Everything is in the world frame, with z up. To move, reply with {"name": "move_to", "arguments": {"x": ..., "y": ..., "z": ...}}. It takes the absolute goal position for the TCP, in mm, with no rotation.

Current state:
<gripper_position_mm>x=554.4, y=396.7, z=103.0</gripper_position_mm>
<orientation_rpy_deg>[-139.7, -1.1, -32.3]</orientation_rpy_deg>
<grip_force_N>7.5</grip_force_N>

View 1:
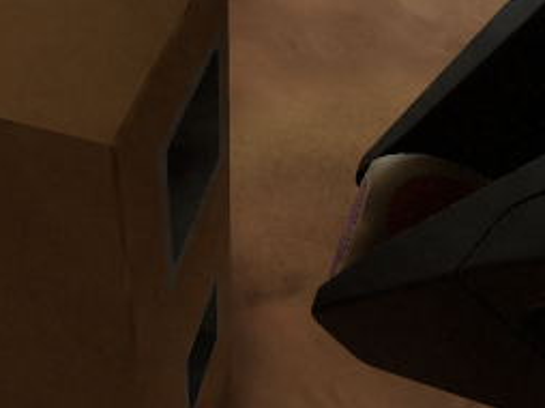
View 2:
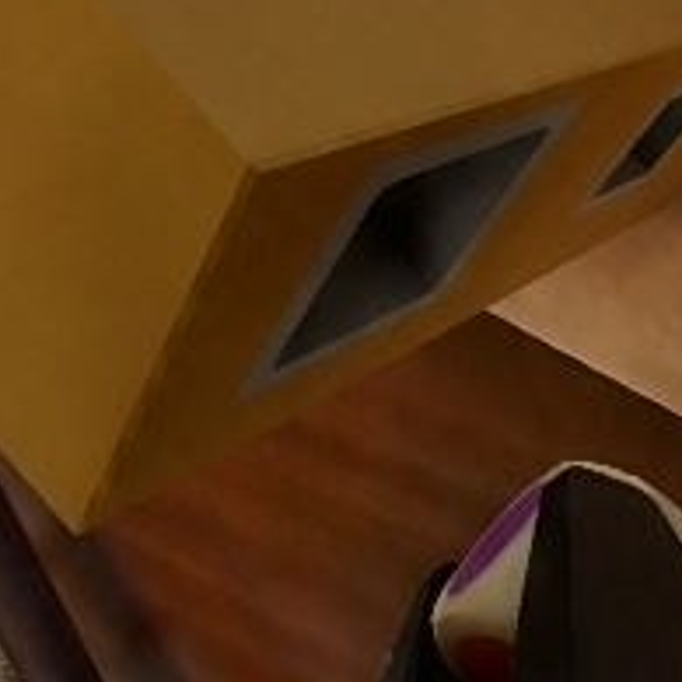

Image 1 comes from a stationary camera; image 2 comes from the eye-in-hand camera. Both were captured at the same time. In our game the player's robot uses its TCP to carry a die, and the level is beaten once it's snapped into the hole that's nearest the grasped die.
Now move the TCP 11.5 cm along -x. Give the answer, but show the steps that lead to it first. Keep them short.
Now at x=554.4, y=396.7, z=103.0
Move by x=-115.0, y=0.0, z=0.0
x: 554.4 - 115.0 = 439.4
y: 396.7 + 0.0 = 396.7
z: 103.0 + 0.0 = 103.0
Final answer: {"name": "move_to", "arguments": {"x": 439.4, "y": 396.7, "z": 103.0}}
